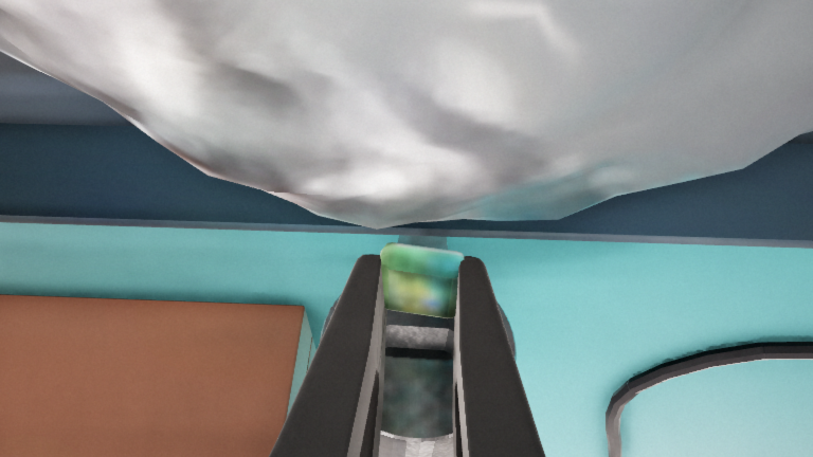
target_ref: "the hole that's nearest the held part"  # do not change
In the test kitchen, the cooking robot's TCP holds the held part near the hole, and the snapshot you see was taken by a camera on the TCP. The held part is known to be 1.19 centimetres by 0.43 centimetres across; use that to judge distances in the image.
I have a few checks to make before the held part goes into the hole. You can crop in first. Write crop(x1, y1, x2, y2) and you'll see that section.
crop(340, 240, 500, 400)
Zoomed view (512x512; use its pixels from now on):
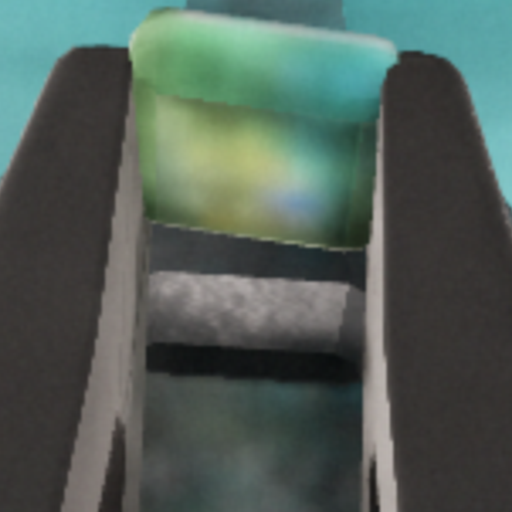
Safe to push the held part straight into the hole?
Not yet. Twist the held part 6° anticlockwise, as seen from its tail end. Shift the held part 0.9 mm away from the viewer. Then slide it straight in.
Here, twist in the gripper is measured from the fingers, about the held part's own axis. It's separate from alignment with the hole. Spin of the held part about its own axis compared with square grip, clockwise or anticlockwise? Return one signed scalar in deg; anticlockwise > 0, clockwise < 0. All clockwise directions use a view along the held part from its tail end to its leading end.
-6
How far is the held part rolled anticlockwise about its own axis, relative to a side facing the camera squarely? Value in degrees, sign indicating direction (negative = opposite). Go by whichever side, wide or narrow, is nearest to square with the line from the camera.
-5
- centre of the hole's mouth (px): (251, 327)
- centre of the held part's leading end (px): (255, 211)
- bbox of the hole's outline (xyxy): [121, 272, 380, 384]
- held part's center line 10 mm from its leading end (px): (263, 95)
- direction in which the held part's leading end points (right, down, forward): [-0.02, 0.60, 0.80]
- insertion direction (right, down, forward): [-0.04, 0.61, 0.79]
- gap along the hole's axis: 13.4 mm
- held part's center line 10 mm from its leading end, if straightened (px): (268, 94)
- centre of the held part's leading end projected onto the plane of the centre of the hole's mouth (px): (240, 341)
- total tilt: 1°
